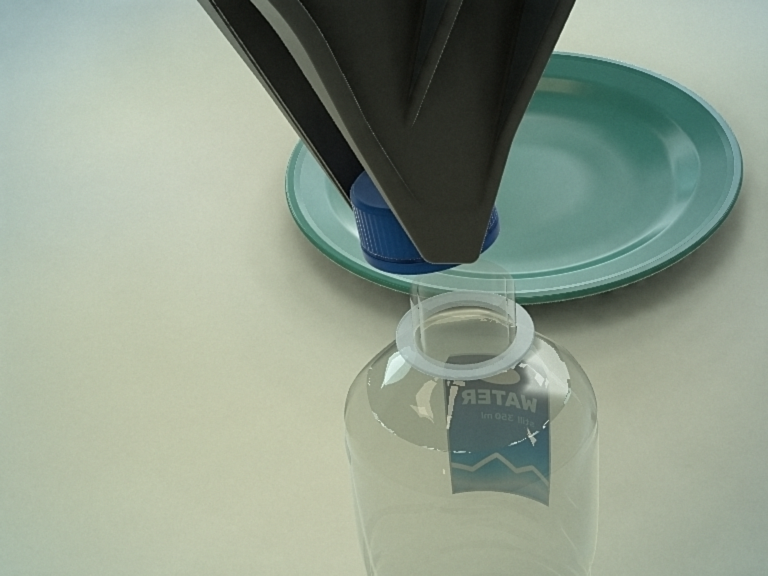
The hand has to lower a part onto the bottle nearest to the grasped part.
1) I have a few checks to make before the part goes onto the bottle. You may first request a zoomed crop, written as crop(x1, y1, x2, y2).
crop(320, 150, 570, 400)
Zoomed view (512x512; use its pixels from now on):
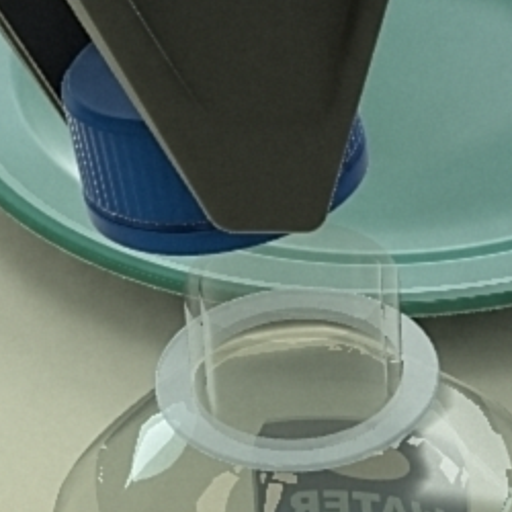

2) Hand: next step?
Tilt the part's back end 7° right and 7° closer to the camera, pivoting on its bottom. Shift the part 6 mm right and 8 mm farther from the camera. Then push it straight on.

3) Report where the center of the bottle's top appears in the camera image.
(291, 284)

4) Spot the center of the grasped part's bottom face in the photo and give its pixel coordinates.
(227, 182)

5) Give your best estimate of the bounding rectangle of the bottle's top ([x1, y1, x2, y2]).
[183, 219, 399, 351]

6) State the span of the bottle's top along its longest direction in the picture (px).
216 px

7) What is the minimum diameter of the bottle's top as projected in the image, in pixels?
130 px

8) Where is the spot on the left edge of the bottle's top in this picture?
(182, 291)

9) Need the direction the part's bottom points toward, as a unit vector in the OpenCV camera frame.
[0.21, 0.85, 0.49]

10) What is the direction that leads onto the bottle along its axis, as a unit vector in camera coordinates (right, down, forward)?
[0.08, 0.80, 0.60]

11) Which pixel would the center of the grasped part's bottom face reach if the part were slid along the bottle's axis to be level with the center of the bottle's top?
(239, 331)

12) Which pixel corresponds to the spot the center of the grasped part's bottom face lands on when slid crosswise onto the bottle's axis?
(281, 135)
